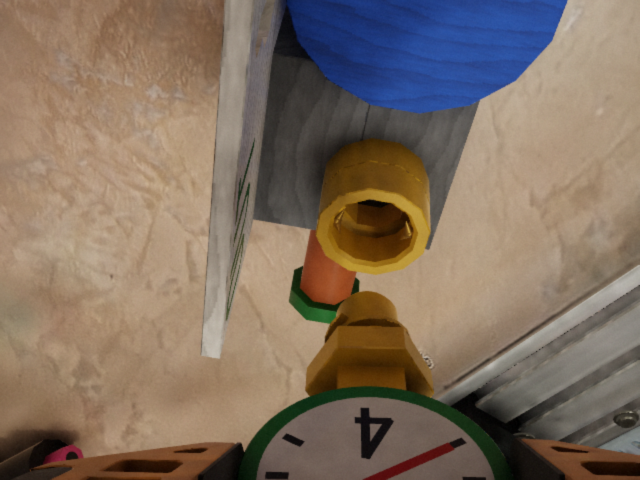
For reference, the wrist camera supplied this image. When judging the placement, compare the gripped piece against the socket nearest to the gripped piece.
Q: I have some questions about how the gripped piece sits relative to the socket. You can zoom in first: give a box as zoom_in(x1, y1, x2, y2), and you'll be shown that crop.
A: zoom_in(170, 90, 560, 480)
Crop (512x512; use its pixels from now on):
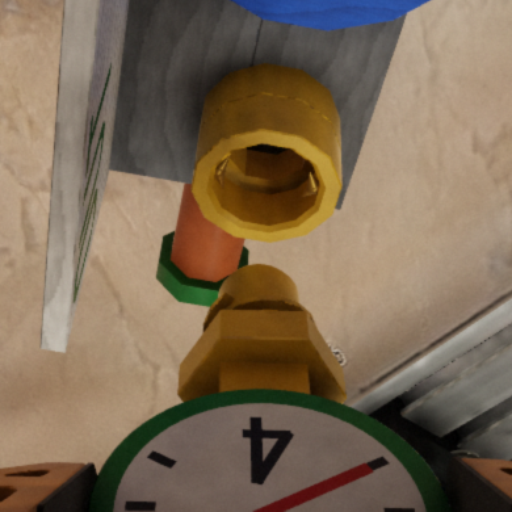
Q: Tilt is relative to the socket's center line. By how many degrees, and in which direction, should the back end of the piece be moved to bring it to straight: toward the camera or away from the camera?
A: 11.7°, away from the camera
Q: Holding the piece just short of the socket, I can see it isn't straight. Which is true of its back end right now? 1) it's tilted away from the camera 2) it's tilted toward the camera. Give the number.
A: 2
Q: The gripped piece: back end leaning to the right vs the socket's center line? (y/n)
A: yes
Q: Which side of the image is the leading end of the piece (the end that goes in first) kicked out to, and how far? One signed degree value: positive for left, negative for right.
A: 3.2°
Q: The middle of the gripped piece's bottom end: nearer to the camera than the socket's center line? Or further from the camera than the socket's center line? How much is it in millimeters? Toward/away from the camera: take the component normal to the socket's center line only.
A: further, 7.4 mm
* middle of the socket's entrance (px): (265, 189)
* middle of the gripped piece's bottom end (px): (258, 292)
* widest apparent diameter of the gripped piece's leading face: 77 px
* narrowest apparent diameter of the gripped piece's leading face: 63 px
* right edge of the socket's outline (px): (321, 192)
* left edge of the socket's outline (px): (210, 186)
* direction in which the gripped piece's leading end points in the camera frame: [0.03, -0.50, 0.87]
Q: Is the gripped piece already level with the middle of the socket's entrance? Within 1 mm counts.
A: no
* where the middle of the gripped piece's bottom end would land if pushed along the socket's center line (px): (262, 216)
